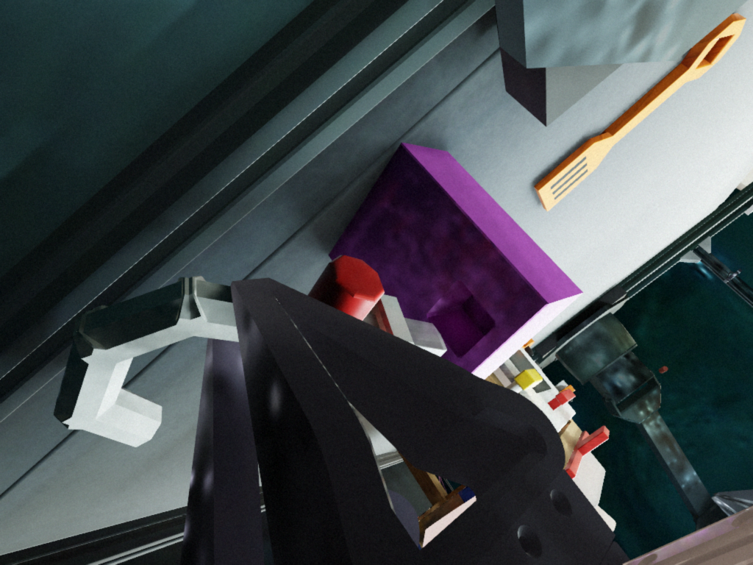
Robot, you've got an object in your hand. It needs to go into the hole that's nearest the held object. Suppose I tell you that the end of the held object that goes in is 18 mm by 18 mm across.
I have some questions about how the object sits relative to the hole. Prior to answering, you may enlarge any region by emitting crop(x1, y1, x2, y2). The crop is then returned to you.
crop(360, 230, 570, 440)
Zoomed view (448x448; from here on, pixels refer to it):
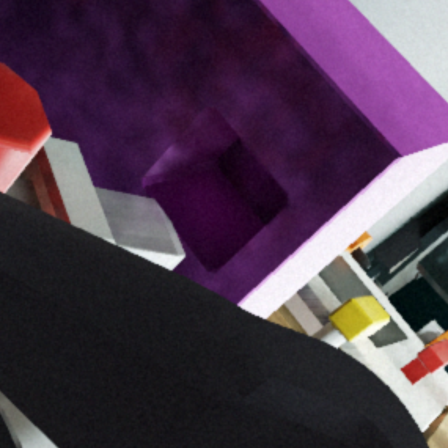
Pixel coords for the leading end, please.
(166, 251)
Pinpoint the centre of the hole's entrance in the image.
(211, 190)
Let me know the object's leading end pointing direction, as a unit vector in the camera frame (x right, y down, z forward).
[0.82, 0.20, 0.53]
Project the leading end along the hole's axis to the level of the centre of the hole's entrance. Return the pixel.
(240, 225)
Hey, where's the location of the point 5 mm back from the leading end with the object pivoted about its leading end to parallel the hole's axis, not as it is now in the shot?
(145, 258)
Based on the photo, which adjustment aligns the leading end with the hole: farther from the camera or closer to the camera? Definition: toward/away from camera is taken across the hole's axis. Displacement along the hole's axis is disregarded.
Farther
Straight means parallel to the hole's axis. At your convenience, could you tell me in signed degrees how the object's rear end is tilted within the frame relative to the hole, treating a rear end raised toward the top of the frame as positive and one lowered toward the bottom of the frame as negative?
+20.7°
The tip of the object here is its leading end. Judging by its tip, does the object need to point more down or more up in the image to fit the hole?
up
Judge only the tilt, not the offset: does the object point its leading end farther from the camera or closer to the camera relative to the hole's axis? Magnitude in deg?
9.1° closer
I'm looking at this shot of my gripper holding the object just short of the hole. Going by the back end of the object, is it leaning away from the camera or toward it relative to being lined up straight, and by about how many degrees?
Away from the camera, 9.1°
